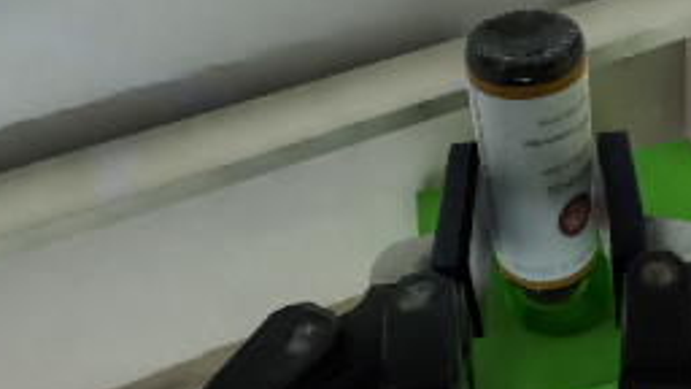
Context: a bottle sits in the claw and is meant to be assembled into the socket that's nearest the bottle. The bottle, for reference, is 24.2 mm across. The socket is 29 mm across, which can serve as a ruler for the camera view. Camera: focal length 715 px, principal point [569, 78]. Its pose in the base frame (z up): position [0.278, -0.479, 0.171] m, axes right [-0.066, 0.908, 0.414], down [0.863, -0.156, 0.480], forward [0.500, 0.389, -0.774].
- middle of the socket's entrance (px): [563, 287]
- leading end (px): [550, 279]
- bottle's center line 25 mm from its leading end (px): [542, 205]
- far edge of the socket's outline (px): [556, 244]
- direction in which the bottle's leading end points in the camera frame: [0.06, 0.83, 0.55]
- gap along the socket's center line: 4.3 mm
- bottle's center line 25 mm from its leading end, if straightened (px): [540, 205]
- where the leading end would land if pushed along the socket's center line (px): [552, 291]
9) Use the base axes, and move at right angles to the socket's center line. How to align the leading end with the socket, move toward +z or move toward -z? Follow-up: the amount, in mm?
+z, 0.3 mm
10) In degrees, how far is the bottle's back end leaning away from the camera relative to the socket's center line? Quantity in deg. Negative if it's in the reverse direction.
0
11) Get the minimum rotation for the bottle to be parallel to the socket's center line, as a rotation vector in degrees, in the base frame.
[0, 0, 1]
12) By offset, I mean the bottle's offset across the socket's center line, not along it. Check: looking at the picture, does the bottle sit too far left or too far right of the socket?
Too far left
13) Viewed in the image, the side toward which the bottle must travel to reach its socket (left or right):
Right
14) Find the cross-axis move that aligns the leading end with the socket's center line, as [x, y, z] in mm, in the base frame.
[-0.5, 2.8, 0.3]
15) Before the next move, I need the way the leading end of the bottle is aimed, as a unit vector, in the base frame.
[0.99, 0.14, 0.00]
